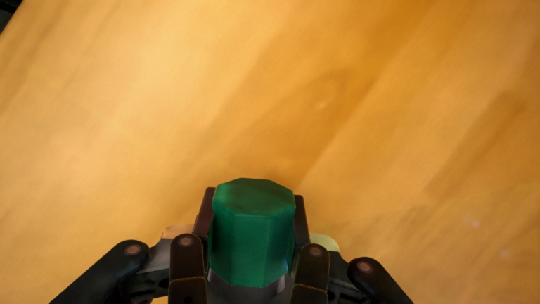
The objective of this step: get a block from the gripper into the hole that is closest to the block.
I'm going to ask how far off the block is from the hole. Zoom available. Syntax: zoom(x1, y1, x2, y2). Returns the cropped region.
zoom(190, 114, 380, 304)
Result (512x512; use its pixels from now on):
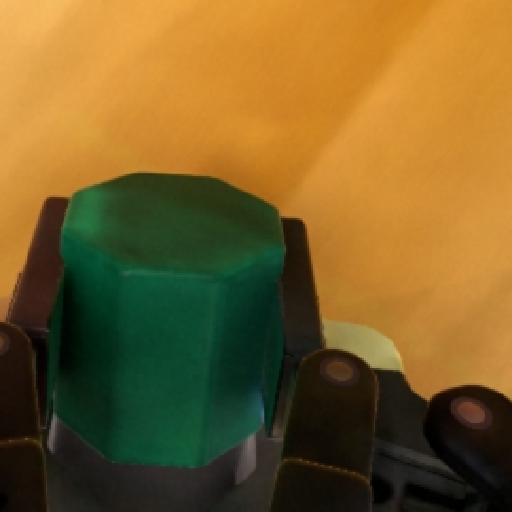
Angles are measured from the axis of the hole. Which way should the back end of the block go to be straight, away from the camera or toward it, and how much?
Toward the camera, 12 degrees.
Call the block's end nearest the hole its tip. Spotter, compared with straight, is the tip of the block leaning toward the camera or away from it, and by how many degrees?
Toward the camera, 12°
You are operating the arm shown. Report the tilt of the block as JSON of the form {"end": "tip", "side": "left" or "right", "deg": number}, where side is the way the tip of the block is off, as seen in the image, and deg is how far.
{"end": "tip", "side": "right", "deg": 4}
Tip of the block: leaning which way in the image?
Right
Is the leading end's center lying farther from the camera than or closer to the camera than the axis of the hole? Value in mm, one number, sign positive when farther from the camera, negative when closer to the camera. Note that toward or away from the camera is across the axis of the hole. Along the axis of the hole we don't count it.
0.2
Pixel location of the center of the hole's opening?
(155, 422)
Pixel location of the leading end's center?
(159, 397)
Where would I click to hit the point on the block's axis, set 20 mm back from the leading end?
(167, 304)
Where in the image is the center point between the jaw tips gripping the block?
(171, 245)
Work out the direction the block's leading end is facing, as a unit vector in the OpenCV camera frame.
[-0.09, 0.94, 0.34]
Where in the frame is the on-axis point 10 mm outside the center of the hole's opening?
(161, 387)
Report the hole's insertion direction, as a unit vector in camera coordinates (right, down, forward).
[-0.15, 0.83, 0.53]
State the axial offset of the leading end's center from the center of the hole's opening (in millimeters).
7.1
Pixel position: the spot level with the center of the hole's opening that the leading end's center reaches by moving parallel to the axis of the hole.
(155, 422)
